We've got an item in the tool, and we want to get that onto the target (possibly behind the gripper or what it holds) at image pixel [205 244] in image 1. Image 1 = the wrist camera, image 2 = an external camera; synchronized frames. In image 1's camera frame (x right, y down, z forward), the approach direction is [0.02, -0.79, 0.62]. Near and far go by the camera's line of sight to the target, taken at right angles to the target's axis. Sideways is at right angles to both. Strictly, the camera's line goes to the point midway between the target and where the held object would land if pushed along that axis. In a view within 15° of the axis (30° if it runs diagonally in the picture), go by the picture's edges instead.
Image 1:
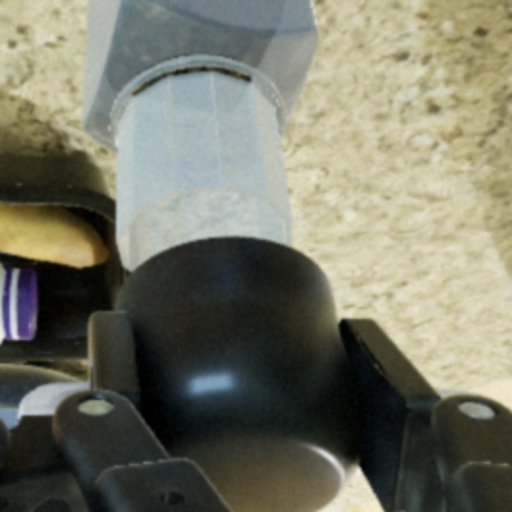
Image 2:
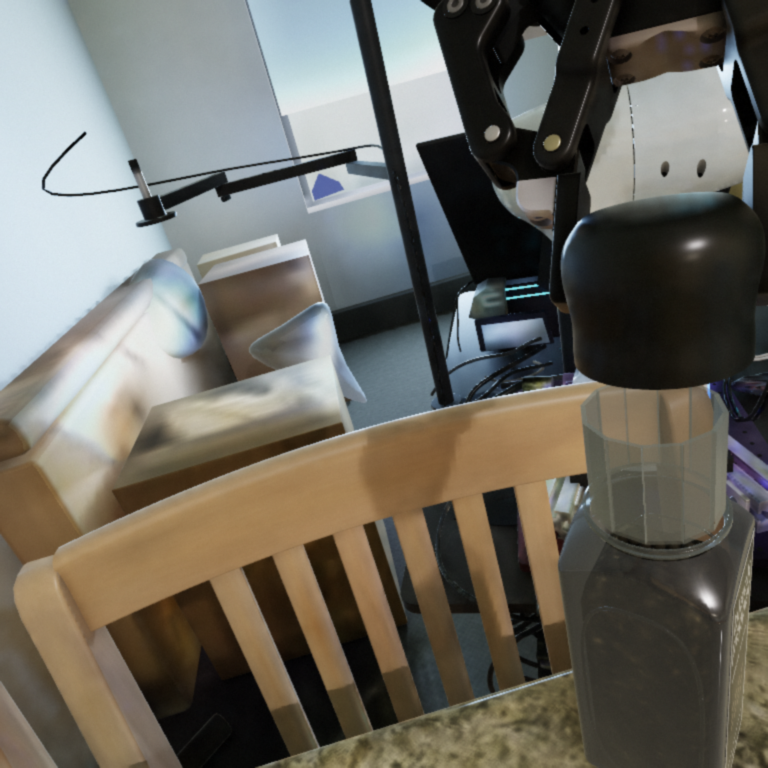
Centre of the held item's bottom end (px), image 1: (223, 310)
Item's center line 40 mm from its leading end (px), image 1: (238, 483)
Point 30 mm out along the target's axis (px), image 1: (213, 359)
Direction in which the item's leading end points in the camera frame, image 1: [0.02, -0.74, 0.67]
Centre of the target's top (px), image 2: (650, 408)
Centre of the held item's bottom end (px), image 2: (659, 354)
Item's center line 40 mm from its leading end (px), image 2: (654, 213)
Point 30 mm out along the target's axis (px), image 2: (646, 318)
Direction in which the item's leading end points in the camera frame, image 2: [0.22, 0.90, 0.38]
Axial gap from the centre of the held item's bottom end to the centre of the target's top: 18.2 mm
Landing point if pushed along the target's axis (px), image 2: (660, 407)
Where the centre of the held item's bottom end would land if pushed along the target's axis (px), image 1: (217, 243)
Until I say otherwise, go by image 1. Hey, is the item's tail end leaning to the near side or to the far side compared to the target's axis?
Near side
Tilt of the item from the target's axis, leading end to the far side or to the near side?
Far side
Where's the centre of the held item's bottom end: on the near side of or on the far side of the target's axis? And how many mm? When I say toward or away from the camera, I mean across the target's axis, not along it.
Near side, 0.2 mm
